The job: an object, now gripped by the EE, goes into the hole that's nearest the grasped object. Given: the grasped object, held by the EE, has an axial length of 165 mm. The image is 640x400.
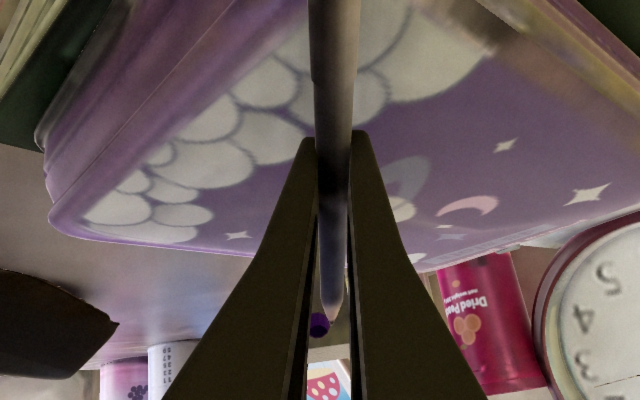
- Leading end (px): [331, 324]
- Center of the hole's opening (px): [316, 325]
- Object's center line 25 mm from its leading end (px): [331, 294]
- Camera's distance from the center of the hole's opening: 19.5 cm
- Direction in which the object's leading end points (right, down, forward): [0.02, 0.56, 0.83]
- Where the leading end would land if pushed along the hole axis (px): [331, 325]
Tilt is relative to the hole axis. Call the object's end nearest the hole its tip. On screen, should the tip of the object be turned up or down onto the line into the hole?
up
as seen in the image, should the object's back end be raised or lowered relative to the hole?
it should be lowered.
